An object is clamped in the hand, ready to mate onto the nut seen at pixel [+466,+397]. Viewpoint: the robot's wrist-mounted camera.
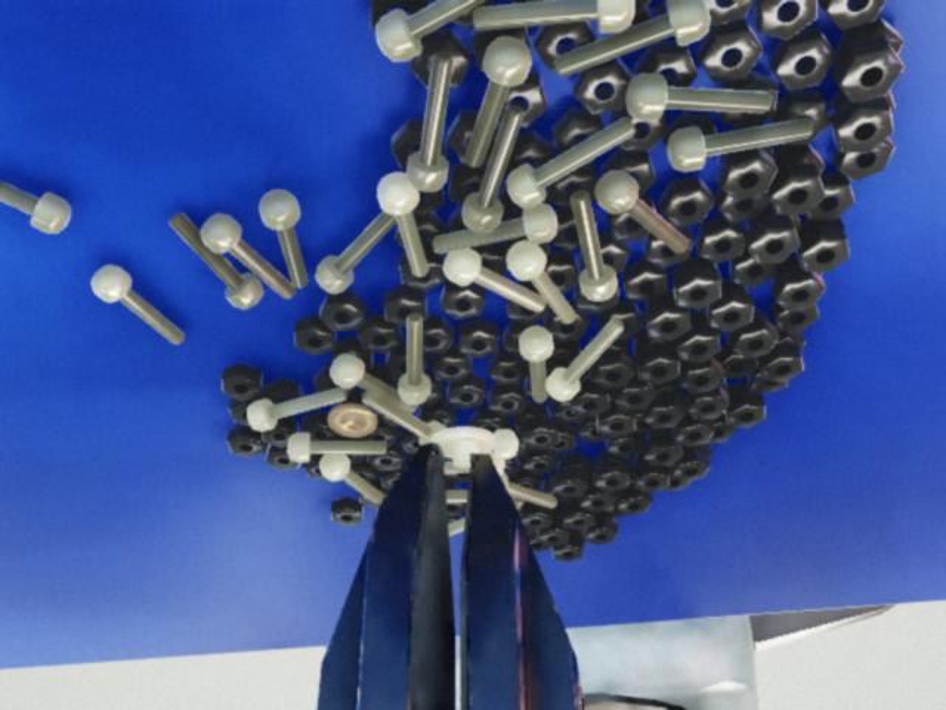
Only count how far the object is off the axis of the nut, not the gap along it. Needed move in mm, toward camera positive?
-5 mm

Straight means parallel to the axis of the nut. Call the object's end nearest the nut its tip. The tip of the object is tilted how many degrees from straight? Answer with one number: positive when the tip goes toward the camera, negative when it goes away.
+15°

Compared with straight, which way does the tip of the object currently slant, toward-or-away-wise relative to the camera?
Toward the camera

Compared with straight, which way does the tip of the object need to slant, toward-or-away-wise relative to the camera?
Away from the camera
